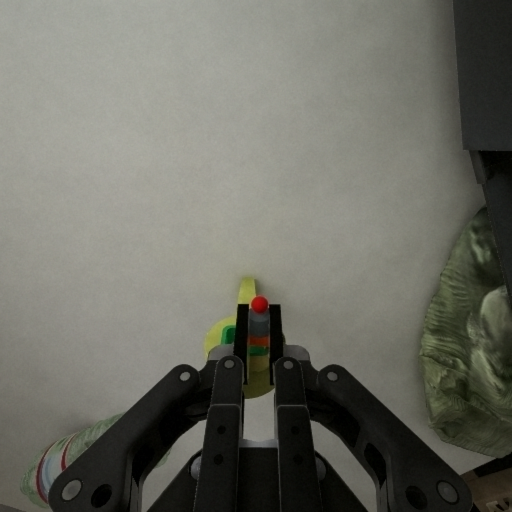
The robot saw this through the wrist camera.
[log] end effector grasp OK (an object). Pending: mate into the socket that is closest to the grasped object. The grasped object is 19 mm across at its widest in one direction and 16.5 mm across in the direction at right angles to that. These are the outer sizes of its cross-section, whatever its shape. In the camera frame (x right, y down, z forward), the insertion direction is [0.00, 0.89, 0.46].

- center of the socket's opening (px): [245, 339]
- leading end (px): [260, 337]
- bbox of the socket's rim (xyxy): [223, 327, 265, 353]
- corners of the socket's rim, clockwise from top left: [227, 327], [264, 327], [265, 353], [223, 353]
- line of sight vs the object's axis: 43 degrees
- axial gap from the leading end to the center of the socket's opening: 2.2 mm
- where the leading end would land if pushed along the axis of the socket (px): [259, 340]
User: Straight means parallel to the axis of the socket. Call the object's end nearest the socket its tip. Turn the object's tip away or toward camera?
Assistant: toward
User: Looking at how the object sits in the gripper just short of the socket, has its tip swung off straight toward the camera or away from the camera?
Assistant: Its tip has swung 4° away from the camera.
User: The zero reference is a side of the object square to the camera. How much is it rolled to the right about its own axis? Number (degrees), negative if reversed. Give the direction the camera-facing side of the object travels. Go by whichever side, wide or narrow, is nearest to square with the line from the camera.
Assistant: -6
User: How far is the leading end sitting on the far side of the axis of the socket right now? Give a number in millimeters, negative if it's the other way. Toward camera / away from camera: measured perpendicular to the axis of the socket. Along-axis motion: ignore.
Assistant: -0.7
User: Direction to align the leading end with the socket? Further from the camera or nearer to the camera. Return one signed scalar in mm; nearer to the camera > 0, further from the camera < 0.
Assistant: -0.7
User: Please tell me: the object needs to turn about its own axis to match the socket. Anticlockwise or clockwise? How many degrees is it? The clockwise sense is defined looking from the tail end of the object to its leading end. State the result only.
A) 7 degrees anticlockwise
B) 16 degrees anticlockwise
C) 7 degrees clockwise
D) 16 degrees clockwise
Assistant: A
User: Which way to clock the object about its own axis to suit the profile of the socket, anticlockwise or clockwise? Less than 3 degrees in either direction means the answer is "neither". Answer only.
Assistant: anticlockwise
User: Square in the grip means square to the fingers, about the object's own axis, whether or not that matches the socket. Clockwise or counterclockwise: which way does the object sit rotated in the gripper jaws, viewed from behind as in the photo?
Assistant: Clockwise
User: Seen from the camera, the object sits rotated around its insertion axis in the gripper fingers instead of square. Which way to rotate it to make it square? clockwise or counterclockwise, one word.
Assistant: counterclockwise
